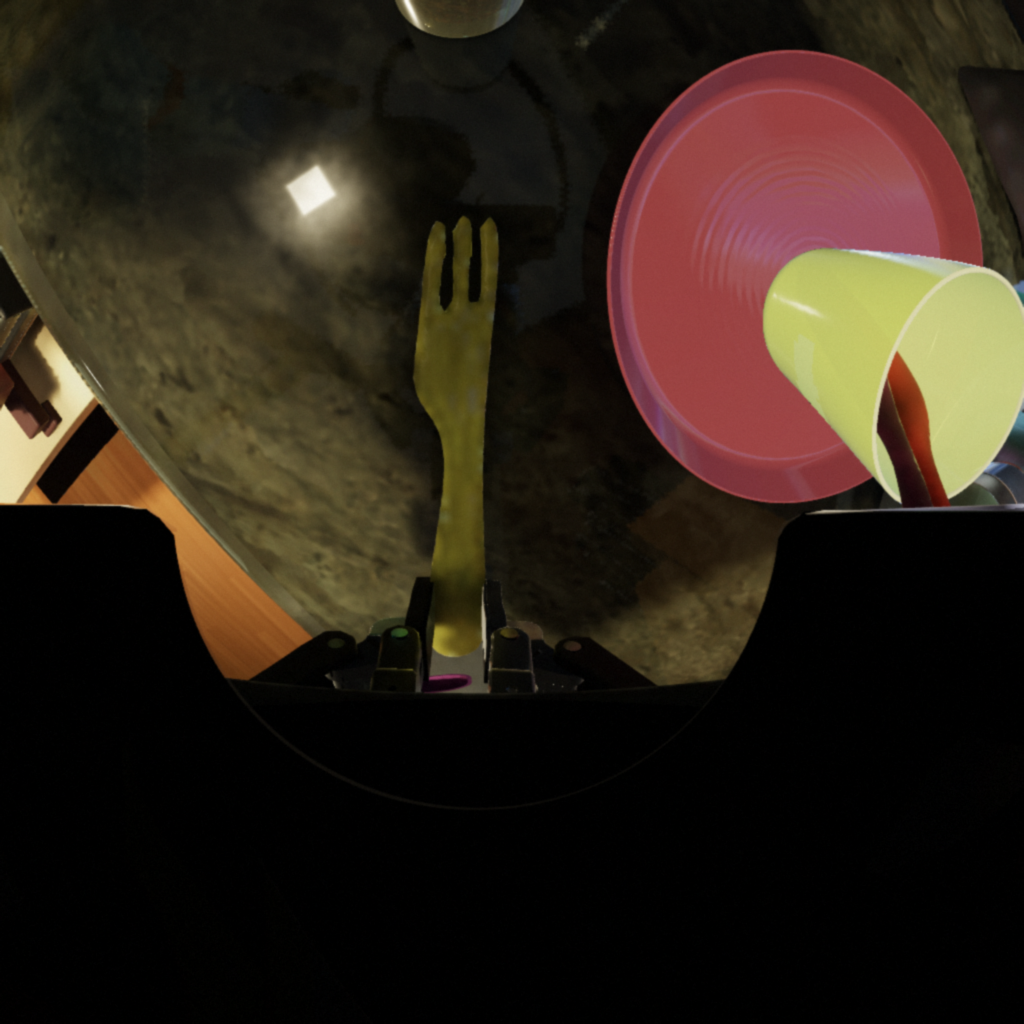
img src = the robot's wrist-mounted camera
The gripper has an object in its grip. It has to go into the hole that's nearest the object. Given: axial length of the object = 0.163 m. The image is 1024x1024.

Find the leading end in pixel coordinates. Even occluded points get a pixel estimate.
(456,655)
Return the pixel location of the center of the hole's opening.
(438,683)
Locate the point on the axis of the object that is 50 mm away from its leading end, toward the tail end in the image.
(454,557)
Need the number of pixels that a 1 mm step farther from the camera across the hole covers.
1.7
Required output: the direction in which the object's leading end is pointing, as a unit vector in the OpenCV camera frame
[-0.05, 0.87, 0.49]
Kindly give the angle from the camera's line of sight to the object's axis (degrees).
44°
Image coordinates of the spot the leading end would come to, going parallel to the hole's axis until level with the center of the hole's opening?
(464,695)
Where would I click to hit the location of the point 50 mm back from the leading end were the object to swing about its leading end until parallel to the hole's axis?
(439,565)
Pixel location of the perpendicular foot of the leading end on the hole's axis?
(428,643)
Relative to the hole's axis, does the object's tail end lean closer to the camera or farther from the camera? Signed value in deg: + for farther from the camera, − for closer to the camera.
4
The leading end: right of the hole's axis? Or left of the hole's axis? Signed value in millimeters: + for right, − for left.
10
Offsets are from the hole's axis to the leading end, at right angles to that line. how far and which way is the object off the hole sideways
10 mm right
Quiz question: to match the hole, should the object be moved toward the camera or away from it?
Away from it
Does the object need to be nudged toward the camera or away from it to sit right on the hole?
Away from it
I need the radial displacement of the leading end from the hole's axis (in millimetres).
14 mm
